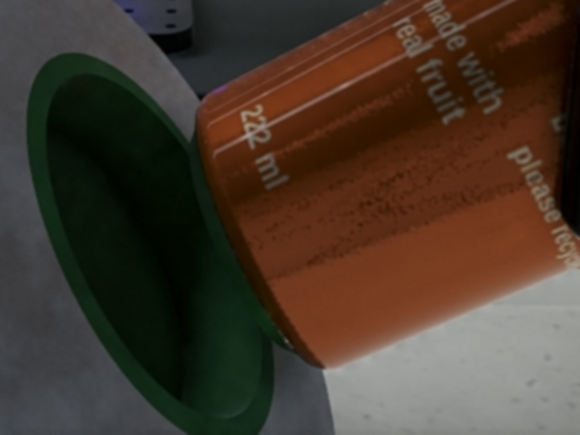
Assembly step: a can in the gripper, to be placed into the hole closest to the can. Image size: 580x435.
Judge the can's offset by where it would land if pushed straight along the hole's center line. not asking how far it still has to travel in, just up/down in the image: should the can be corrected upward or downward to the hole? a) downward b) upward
b
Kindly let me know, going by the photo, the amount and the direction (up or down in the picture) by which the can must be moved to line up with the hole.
Up, 8 mm
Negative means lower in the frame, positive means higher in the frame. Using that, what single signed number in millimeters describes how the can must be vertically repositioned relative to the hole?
+8 mm
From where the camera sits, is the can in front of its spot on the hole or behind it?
behind
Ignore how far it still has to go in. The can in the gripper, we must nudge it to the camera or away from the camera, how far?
To the camera, 23 mm.
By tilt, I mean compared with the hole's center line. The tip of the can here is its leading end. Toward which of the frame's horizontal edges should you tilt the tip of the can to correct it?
Toward the bottom edge
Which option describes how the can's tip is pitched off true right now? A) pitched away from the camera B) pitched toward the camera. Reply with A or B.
B
